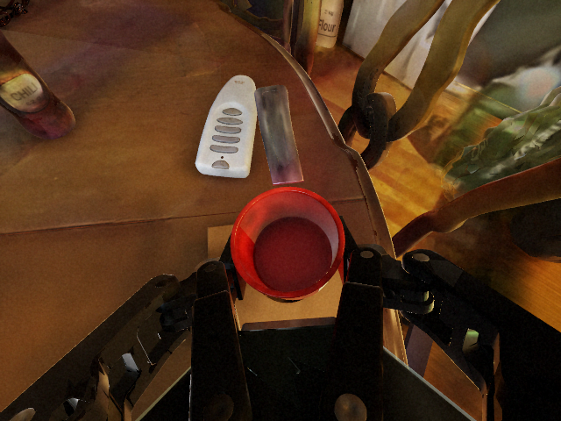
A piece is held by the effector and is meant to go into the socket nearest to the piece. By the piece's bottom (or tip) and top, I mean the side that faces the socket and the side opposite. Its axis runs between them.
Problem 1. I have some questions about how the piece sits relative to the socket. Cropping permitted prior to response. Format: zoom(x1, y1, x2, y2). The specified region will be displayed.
zoom(230, 200, 380, 350)
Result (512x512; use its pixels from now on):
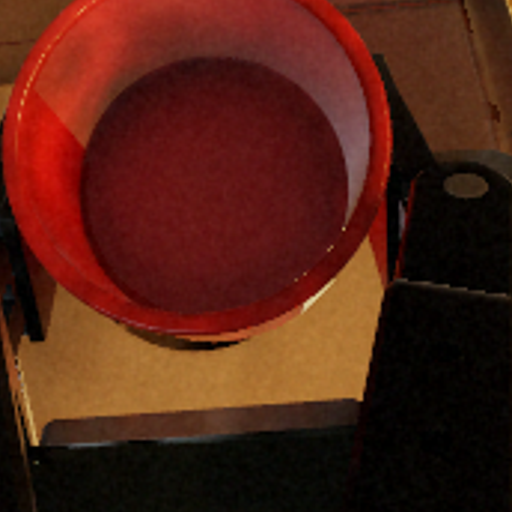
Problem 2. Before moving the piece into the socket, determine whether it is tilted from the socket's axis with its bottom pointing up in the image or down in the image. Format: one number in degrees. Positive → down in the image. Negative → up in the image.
-4
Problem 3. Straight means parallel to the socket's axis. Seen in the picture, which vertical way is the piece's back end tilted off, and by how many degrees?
Down, 4°
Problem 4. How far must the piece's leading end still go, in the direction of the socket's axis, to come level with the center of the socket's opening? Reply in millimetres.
Unclear when looking along the axis: probably 29 to 47 mm. A side view would help.
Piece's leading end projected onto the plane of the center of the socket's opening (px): (196, 236)
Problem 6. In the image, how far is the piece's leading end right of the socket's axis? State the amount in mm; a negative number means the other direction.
0.8
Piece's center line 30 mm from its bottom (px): (195, 138)
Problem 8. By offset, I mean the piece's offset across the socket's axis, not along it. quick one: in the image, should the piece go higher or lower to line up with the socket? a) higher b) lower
a
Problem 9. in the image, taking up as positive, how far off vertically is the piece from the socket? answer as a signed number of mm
-3.5 mm
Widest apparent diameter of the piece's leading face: 291 px
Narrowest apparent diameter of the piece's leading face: 288 px
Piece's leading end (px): (211, 186)
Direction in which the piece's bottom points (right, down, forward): [0.12, 0.39, 0.91]
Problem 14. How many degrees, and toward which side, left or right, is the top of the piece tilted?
10 degrees, left
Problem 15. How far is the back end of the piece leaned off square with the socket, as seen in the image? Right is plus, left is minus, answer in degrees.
-10°
